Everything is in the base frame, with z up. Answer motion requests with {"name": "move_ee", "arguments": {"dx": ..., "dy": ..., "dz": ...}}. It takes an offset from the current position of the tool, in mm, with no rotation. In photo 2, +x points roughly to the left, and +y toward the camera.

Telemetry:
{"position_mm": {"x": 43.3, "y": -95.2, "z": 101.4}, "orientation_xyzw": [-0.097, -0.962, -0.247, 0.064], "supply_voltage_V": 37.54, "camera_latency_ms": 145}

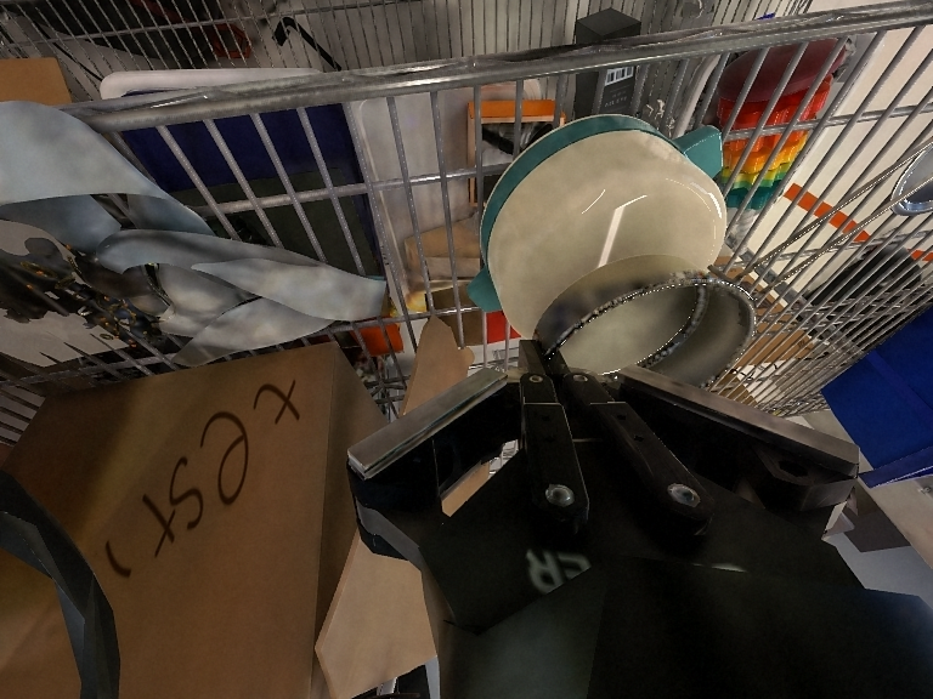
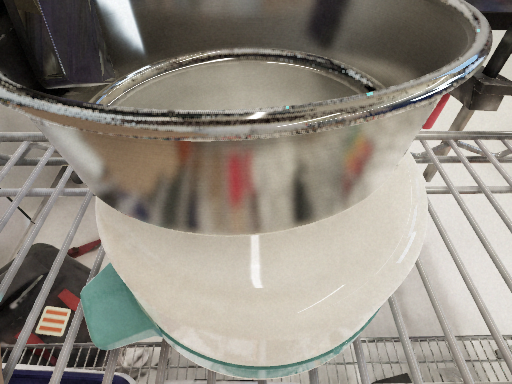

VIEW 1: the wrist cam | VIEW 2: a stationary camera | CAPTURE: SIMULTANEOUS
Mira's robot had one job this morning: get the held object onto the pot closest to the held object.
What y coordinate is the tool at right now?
-95.2
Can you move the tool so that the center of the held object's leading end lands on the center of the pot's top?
{"name": "move_ee", "arguments": {"dx": -7.9, "dy": -5.4, "dz": -19.9}}
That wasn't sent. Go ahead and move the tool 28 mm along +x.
{"name": "move_ee", "arguments": {"dx": 28.0, "dy": 0.0, "dz": 0.0}}
